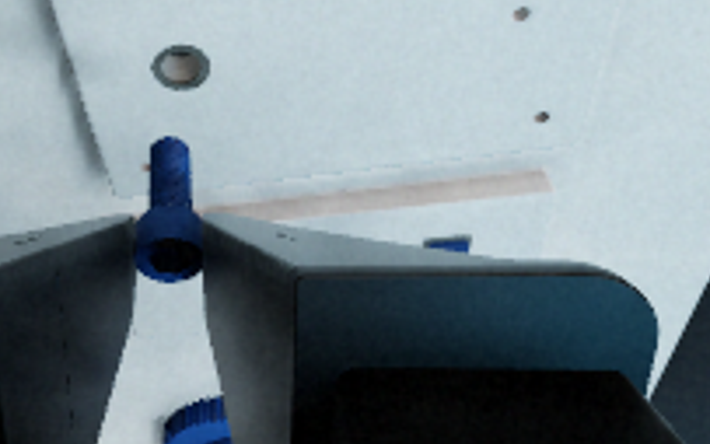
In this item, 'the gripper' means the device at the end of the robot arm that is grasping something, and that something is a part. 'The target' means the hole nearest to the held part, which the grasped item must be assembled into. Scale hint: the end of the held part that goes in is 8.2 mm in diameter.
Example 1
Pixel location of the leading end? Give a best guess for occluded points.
(169, 151)
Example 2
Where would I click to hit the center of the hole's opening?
(181, 68)
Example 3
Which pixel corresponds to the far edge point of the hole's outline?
(181, 83)
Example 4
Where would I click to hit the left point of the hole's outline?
(160, 68)
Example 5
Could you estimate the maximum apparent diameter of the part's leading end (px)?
41 px
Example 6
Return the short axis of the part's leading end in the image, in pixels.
30 px
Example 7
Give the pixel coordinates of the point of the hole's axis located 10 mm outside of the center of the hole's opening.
(181, 96)
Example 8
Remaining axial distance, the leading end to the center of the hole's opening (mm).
25 mm
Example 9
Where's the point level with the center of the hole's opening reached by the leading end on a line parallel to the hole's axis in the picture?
(170, 74)
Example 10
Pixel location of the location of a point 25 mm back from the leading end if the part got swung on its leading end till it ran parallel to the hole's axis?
(169, 247)
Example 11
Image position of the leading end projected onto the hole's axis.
(181, 144)
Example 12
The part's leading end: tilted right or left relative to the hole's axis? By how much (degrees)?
0 degrees
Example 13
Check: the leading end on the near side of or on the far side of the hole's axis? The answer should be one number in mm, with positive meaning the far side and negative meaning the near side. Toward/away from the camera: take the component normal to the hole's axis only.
2
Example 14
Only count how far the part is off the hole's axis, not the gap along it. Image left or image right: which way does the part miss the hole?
Image left
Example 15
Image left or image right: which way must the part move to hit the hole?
Image right
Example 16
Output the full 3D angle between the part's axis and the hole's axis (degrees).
1 degree
